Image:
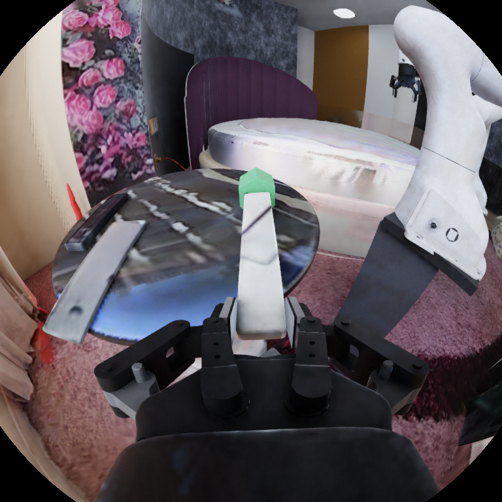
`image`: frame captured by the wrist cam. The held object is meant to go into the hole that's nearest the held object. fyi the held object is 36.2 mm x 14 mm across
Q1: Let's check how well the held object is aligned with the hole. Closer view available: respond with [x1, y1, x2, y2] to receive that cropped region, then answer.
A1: [200, 180, 300, 280]
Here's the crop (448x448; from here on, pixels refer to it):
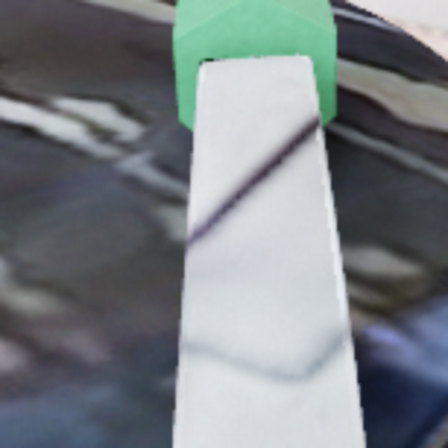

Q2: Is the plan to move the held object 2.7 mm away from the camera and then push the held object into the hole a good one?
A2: No. Twist the held object 2 degrees clockwise, as seen from its rear end. Then make that move, and guide it straight in.
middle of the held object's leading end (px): [256, 74]
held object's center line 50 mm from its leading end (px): [259, 154]
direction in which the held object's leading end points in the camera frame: [0.01, -0.66, 0.75]
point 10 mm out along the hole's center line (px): [257, 91]
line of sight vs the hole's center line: 25 degrees
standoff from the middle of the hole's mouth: 2.8 mm
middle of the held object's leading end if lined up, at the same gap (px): [256, 81]
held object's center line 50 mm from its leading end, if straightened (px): [261, 149]
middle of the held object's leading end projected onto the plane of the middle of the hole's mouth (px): [256, 70]
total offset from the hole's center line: 2.7 mm
